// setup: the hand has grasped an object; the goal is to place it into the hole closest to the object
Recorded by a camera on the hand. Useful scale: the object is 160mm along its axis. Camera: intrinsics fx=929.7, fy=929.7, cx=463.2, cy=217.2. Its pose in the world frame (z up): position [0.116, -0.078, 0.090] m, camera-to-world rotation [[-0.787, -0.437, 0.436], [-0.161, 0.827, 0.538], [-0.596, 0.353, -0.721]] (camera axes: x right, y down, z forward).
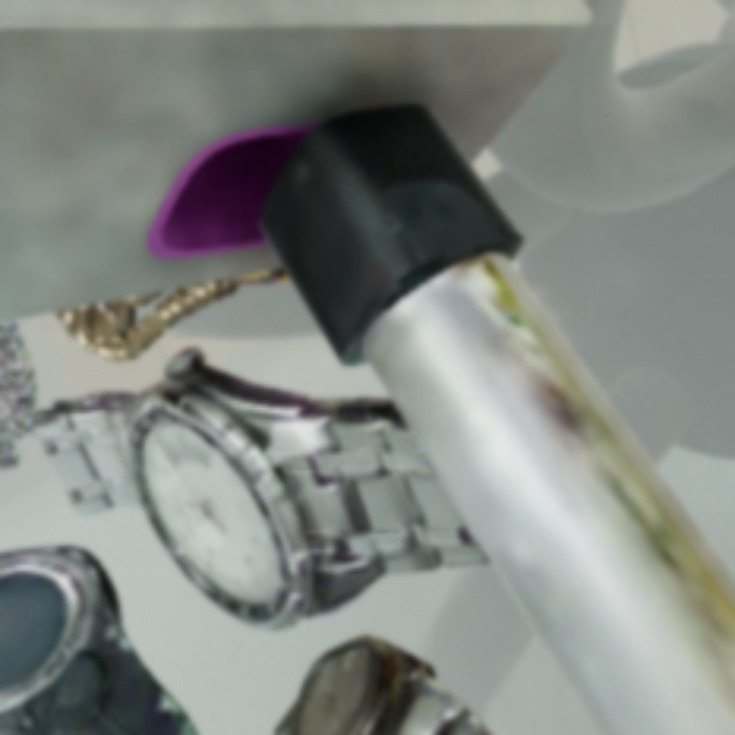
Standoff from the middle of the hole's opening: 0.5 mm
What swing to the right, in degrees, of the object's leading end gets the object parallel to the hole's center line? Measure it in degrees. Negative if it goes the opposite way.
7
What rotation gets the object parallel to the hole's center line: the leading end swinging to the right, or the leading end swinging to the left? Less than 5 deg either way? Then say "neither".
Right
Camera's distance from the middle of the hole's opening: 7.5 cm
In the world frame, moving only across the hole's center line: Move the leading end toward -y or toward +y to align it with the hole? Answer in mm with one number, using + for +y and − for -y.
3.2
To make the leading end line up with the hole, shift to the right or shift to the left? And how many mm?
6.4 mm left
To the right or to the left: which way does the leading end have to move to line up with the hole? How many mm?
6.4 mm left
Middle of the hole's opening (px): (264, 193)
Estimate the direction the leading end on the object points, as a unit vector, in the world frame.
[0.91, -0.35, -0.21]
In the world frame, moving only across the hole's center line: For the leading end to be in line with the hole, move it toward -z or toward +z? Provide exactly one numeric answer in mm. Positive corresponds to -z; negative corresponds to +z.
-4.6
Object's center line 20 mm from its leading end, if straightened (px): (447, 387)
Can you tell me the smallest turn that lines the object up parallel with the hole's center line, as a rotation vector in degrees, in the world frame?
[1, 5, -6]
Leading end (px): (340, 161)
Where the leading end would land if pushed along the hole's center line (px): (338, 156)
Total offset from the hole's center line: 6.5 mm
